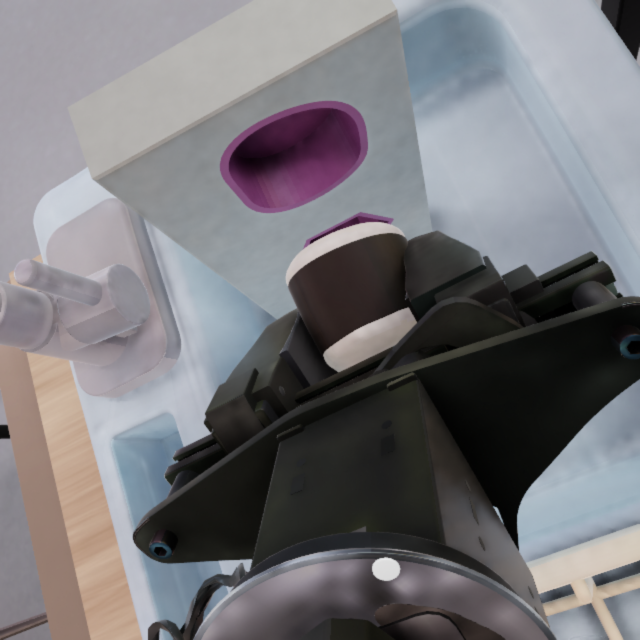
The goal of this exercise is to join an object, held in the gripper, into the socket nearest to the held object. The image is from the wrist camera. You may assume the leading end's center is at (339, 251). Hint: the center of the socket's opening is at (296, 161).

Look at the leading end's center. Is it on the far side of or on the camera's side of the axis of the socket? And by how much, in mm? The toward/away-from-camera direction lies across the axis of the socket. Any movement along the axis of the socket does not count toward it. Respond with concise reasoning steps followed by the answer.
Leading end at (339, 251), socket at (296, 161)
Gap along the axis ≈ 30.3 mm
Pushed straight in, it lands at (297, 165)
Its miss has a component of 3.7 px away from the camera
Scale that way ≈ 1.89 px/mm
Offset = 3.7 / 1.89 = 2.0 mm
=> Far side, 2.0 mm
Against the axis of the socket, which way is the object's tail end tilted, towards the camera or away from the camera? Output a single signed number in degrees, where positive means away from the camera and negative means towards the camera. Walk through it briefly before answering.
If it were straight, the object would be seen about 67° from end-on
It's seen about 68° from end-on
Its tail end leans 68 - 67 = 1° away from the camera, so its leading end points towards the camera
=> 1
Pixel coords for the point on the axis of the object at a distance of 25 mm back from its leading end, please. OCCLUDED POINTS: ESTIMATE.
(376, 330)
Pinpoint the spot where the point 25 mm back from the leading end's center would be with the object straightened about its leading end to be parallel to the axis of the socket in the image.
(376, 329)
